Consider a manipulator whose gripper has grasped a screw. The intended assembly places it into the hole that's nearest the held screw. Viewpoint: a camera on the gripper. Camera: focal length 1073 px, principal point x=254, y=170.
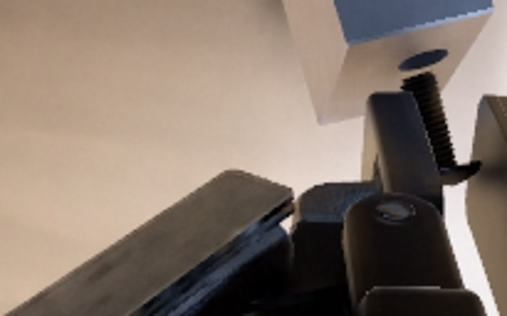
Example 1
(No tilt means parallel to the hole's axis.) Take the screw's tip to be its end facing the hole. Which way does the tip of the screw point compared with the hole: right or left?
Right

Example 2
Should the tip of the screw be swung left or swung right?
It should be swung left.

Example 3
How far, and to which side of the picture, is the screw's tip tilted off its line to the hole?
4° to the right

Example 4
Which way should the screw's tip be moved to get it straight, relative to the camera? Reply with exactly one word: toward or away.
away

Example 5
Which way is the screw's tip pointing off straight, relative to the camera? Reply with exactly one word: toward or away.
toward

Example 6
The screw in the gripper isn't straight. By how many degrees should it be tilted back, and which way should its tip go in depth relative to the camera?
12°, tip away from the camera

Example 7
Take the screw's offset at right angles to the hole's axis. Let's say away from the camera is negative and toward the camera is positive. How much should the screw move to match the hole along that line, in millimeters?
-4.0 mm

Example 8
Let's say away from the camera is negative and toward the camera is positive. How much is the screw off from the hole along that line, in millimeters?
+4.0 mm

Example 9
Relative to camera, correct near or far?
Far

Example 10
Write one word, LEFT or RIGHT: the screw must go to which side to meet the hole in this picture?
RIGHT
